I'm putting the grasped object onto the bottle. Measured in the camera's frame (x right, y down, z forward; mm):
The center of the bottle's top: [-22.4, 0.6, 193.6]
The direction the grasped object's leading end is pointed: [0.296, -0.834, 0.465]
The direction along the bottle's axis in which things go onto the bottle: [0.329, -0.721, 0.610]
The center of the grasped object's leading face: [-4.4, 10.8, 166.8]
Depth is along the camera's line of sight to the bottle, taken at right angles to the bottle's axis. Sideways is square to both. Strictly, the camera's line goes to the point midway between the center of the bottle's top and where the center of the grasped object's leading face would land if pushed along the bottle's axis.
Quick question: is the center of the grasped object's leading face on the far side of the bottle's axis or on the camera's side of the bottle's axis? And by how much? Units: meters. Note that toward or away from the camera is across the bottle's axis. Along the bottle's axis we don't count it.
0.021 m to the camera's side
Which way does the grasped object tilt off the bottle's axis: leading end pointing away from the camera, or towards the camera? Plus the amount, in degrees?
10° towards
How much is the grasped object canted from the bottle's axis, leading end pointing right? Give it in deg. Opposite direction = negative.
-5
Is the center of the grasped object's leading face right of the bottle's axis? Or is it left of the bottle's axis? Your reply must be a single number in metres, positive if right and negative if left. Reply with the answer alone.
0.019
